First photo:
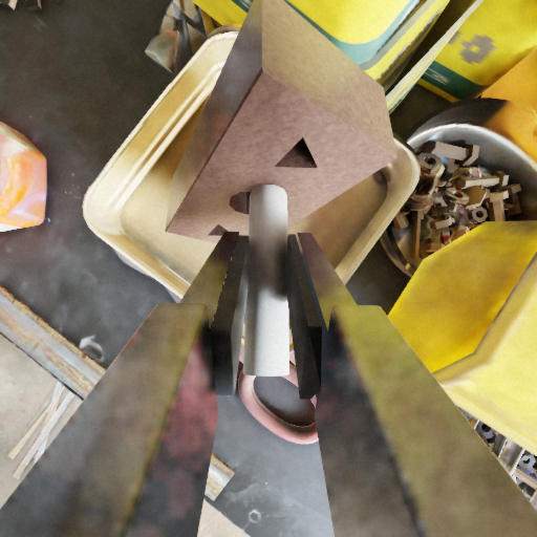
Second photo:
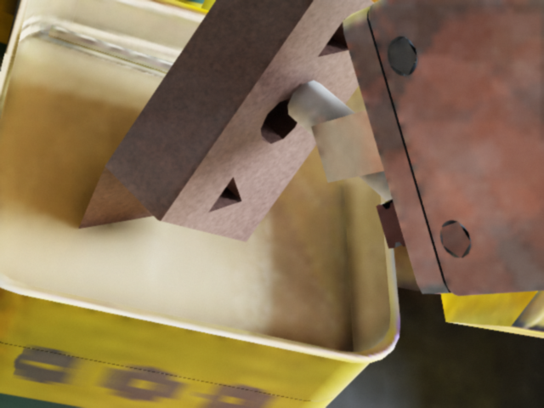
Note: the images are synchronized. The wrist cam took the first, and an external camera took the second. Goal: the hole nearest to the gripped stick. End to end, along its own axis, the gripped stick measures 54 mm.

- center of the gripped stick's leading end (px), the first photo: (268, 195)
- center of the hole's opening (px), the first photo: (250, 203)
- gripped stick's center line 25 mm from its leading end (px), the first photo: (267, 268)
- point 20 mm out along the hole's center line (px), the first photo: (249, 257)
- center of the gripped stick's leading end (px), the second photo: (304, 99)
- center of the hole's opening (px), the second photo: (281, 120)
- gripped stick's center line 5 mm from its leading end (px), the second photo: (316, 109)
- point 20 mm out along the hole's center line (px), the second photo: (329, 161)
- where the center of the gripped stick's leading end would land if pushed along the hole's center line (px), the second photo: (302, 97)
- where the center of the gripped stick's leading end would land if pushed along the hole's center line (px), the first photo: (268, 193)

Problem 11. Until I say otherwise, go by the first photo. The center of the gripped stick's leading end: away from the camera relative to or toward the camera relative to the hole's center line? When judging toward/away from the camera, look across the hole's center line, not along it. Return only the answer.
toward

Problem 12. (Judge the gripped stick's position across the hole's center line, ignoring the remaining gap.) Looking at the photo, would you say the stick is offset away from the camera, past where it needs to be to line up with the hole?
No

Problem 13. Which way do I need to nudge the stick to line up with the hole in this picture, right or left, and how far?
Left, 6 mm

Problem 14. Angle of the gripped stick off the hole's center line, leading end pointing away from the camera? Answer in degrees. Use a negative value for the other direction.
-1

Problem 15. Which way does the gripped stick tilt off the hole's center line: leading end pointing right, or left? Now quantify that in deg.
1° right

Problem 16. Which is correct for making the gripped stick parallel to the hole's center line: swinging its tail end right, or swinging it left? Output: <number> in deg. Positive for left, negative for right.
-1

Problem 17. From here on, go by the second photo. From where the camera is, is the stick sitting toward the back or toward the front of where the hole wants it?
back

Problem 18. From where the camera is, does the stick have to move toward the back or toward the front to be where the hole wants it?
front
